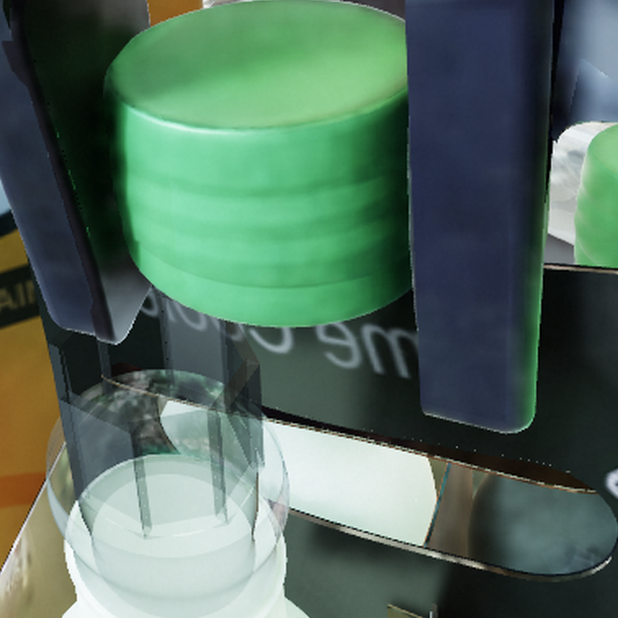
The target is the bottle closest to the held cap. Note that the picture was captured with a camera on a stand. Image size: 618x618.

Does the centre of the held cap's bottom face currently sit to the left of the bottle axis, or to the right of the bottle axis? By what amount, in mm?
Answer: Right, 12.1 mm
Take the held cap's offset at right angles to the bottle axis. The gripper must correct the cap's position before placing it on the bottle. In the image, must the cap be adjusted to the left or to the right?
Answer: To the left
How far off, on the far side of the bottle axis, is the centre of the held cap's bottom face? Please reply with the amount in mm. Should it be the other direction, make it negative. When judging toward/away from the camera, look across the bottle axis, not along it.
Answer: -1.9
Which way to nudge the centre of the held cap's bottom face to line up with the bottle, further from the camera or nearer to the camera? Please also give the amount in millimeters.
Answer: Further, 1.9 mm
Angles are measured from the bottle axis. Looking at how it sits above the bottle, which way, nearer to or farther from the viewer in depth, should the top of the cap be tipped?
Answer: Away from the viewer
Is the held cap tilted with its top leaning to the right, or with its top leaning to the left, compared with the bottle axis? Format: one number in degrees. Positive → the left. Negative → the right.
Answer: 2
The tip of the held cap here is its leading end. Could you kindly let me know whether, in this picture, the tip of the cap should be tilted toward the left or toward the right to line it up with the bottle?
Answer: The tip should be tilted toward the left.
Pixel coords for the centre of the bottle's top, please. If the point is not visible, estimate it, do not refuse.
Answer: [148, 352]
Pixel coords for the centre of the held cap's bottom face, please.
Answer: [271, 231]
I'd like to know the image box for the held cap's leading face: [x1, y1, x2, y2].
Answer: [126, 155, 437, 335]
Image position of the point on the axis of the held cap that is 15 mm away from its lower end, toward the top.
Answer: [259, 81]
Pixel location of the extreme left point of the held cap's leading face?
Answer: [124, 240]
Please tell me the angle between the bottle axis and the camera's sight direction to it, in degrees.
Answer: 49 degrees
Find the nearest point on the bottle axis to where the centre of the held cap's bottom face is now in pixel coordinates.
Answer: [133, 226]
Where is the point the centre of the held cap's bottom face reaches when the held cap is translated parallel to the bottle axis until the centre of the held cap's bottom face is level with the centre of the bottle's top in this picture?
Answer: [277, 365]
